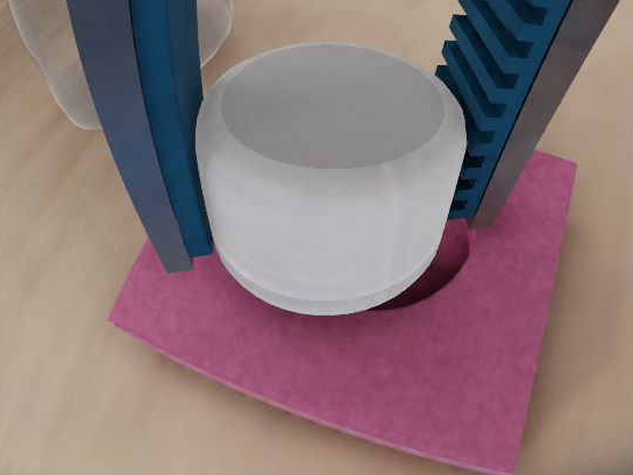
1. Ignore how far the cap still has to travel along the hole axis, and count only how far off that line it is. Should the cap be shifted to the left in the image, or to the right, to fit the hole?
It should be shifted to the right.
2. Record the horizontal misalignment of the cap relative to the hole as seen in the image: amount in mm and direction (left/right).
8 mm left
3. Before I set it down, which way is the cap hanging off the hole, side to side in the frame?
Left
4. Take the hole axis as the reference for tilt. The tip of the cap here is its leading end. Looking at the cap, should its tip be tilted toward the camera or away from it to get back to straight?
away
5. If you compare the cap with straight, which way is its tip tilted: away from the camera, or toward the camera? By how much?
Toward the camera, 12 degrees
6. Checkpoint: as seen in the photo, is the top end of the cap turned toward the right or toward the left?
right
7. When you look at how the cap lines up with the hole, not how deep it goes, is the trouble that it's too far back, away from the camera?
No
